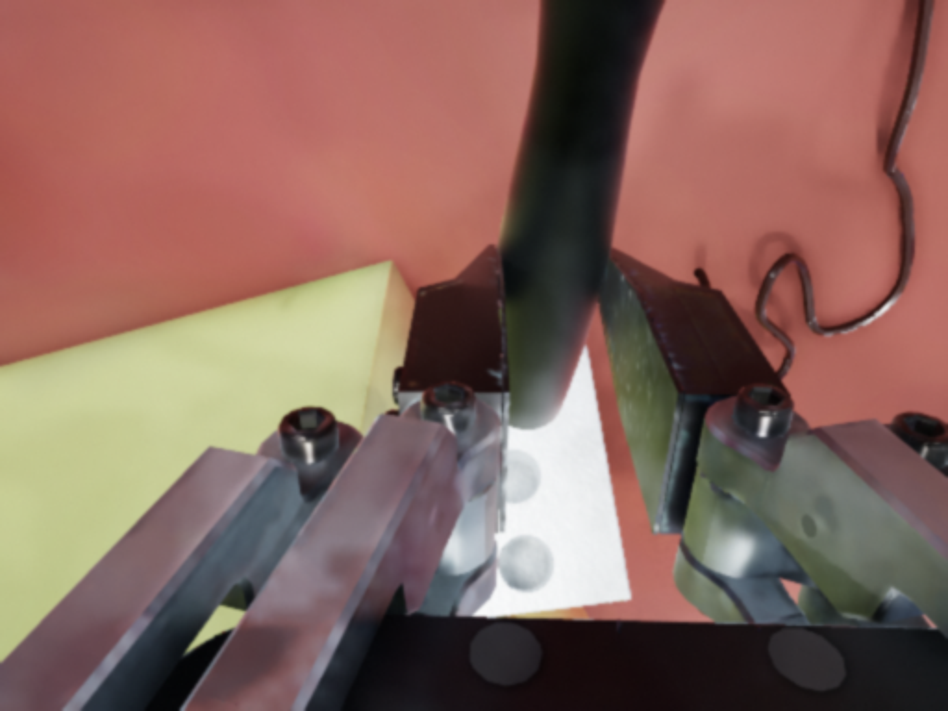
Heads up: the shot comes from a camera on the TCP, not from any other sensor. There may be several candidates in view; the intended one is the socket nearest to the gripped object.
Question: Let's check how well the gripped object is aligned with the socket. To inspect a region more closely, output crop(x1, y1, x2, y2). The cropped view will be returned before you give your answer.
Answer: crop(330, 200, 730, 600)
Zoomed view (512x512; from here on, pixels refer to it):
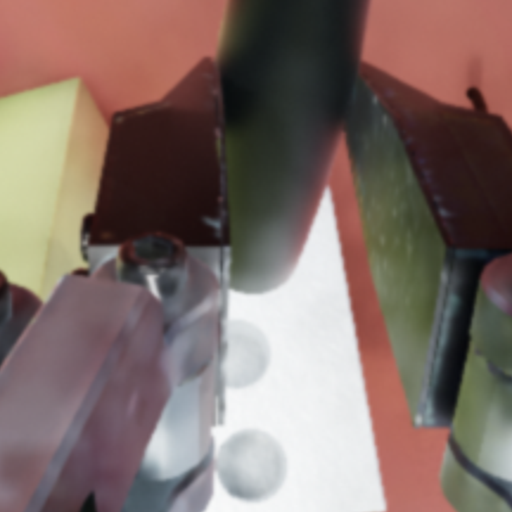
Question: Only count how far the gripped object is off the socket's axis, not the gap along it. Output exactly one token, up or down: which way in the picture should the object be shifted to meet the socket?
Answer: down
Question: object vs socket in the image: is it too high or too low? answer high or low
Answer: high
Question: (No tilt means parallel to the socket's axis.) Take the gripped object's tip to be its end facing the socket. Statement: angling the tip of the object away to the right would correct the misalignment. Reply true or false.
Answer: true
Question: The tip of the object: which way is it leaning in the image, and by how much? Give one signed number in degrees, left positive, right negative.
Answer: 2°
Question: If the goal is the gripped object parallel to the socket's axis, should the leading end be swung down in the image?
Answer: No
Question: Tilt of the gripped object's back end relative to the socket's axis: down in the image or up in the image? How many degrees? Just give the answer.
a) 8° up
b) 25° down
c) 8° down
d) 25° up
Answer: a
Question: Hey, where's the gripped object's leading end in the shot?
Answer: (251, 249)
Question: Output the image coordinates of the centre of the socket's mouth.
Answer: (236, 353)
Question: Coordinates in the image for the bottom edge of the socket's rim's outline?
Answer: (236, 388)
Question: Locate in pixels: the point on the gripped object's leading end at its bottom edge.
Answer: (252, 296)
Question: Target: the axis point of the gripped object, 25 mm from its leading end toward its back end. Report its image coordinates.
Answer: (260, 198)
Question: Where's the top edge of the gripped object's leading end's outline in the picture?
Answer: (249, 205)
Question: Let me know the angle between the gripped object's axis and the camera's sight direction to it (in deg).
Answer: 22
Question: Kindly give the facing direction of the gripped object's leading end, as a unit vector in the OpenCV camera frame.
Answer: [0.00, 0.41, 0.91]
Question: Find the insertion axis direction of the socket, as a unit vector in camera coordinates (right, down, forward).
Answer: [0.04, 0.28, 0.96]
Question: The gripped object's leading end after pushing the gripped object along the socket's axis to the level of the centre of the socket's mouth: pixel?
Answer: (242, 328)
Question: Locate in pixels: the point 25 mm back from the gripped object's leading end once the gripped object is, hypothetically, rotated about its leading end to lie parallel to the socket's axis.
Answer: (255, 217)
